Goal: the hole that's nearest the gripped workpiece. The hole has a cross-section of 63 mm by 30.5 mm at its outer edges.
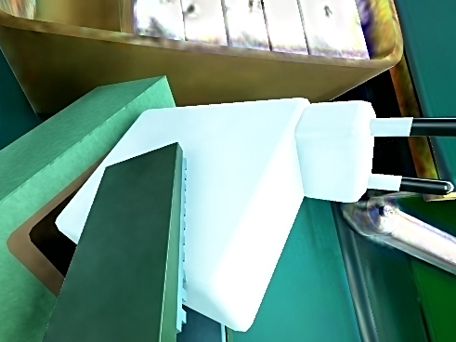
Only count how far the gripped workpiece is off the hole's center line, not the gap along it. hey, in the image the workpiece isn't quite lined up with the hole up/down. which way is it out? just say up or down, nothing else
up
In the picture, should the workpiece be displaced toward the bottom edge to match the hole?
Yes
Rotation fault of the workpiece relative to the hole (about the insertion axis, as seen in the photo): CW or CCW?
CCW
